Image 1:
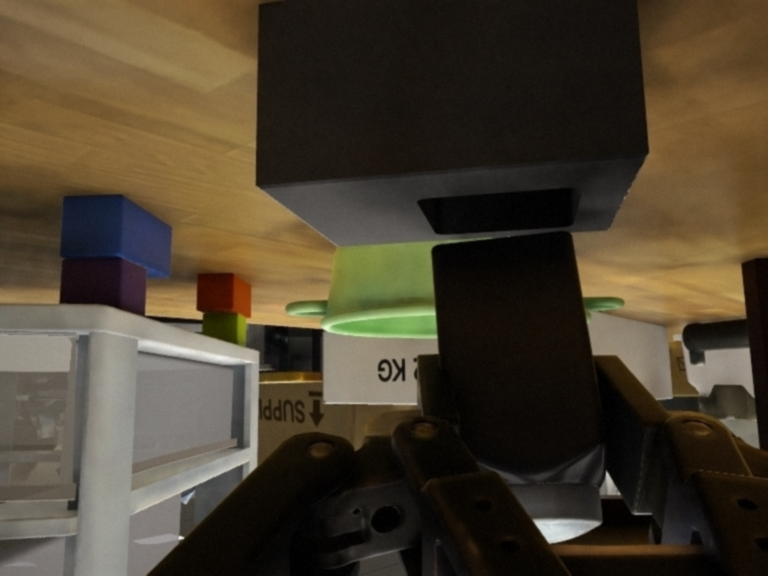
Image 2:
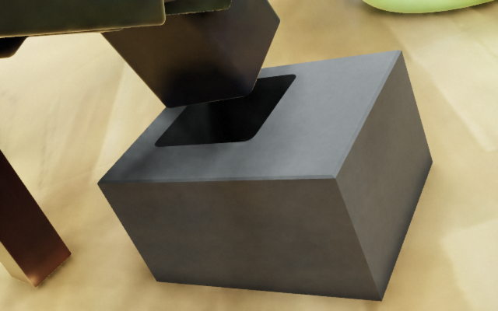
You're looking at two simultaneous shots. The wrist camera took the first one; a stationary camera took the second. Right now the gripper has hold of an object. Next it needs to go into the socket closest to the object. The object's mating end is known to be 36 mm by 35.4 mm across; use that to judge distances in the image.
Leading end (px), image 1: (503, 266)
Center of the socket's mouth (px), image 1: (500, 214)
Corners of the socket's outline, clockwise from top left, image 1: (415, 199), (584, 186), (572, 226), (436, 235)
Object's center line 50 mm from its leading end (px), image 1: (520, 451)
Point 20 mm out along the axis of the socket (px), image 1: (503, 288)
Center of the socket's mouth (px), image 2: (225, 109)
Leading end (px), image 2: (223, 64)
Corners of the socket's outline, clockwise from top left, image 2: (205, 84), (298, 73), (251, 141), (151, 147)
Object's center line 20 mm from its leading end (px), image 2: (190, 19)
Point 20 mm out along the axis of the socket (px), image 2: (202, 57)
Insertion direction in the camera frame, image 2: [0.36, 0.80, 0.49]
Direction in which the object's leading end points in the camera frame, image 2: [0.50, 0.61, 0.62]
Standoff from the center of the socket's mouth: 12.4 mm
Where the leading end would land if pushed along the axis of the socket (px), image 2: (237, 95)
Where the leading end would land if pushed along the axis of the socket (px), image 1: (501, 222)

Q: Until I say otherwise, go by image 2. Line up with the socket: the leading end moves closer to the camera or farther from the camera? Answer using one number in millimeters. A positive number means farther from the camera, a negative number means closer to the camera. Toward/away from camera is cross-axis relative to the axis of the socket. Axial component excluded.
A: -6.8

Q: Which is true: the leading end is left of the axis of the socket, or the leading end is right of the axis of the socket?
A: Right

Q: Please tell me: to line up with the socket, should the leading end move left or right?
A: Left

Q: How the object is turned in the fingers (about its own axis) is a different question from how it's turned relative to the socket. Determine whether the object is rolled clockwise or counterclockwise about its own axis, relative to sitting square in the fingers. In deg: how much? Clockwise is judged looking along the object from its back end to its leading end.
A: Counterclockwise, 11.4 degrees

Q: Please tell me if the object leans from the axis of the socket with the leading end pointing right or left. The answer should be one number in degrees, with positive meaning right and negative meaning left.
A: 11.4

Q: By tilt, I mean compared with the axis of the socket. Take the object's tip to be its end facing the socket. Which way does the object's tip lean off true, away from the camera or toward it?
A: Away

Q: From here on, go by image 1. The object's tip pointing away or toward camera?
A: away

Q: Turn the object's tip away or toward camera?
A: toward
